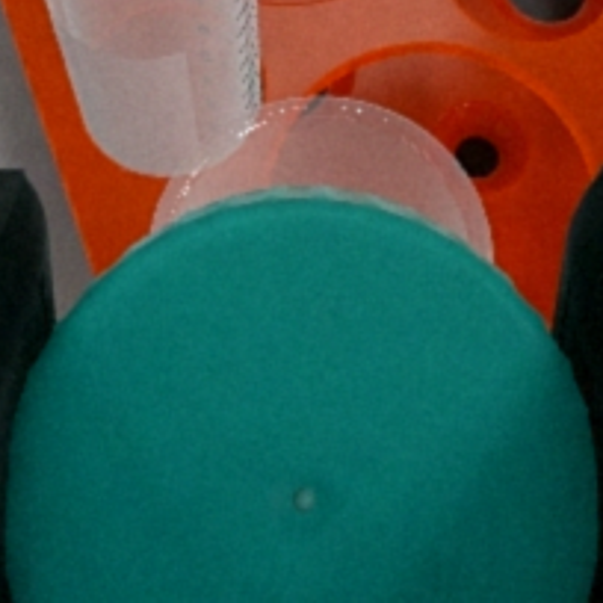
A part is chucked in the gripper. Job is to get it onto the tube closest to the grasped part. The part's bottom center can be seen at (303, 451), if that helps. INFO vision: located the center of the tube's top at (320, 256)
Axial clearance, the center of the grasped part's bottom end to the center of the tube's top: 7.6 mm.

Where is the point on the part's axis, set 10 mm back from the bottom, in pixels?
(301, 502)

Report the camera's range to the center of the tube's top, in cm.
7.8 cm

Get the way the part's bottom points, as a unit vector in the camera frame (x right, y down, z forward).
[-0.01, 0.12, 0.99]

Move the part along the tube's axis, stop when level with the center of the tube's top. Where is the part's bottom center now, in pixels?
(302, 484)

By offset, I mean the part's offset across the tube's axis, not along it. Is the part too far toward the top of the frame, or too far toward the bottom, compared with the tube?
Too far toward the bottom

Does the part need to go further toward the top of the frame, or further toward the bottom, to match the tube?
Further toward the top

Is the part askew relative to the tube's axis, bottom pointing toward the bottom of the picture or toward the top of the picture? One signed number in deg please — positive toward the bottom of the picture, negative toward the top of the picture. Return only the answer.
-21

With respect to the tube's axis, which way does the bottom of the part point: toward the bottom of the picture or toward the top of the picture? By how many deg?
up, 21°
